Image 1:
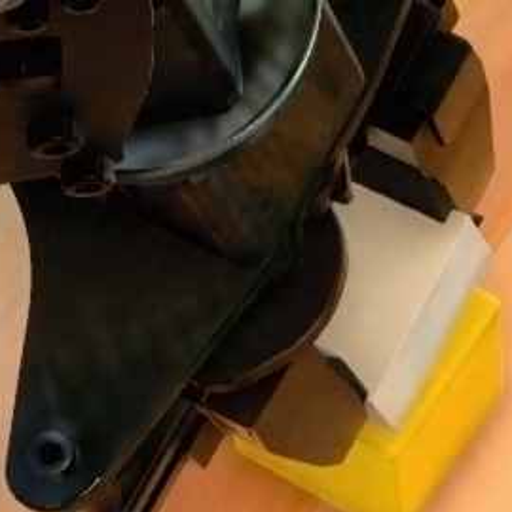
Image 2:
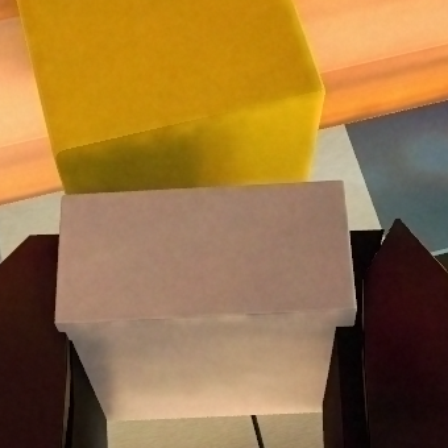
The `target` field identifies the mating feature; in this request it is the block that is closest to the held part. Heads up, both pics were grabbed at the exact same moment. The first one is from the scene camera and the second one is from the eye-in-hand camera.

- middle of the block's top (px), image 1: (360, 329)
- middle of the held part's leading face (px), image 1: (356, 303)
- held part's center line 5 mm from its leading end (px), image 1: (346, 291)
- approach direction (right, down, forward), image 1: [0.03, 0.45, 0.89]
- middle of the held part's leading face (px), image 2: (211, 253)
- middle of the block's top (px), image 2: (195, 187)
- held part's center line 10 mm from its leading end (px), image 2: (213, 334)
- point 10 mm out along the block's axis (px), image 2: (217, 264)
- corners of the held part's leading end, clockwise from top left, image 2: (60, 193), (344, 178), (332, 302), (106, 313)
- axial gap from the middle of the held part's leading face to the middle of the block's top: 8.6 mm
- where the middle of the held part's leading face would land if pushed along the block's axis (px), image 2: (192, 188)
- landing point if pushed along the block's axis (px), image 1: (359, 332)

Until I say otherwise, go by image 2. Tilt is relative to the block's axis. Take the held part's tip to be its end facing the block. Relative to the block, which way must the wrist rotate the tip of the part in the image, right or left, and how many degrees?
Left, 13 degrees

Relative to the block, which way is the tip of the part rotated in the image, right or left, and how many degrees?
Right, 13 degrees

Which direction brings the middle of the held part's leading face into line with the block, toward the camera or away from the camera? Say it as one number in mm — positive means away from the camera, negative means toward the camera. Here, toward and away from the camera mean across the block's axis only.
0.0

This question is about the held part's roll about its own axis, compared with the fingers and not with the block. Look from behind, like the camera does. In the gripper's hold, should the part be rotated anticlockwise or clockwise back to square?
It should be rotated clockwise by 2 degrees.

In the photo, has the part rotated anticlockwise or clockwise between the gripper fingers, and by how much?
It has rotated 2° anticlockwise between the fingers.

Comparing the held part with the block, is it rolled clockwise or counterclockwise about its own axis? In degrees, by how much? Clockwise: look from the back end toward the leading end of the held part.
counterclockwise, 3 degrees

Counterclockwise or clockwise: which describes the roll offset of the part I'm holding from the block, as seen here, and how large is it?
Counterclockwise, 3°.

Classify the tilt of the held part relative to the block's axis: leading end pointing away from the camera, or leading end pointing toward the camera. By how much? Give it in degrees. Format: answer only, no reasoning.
away, 7 degrees

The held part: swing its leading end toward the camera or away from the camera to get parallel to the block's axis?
toward
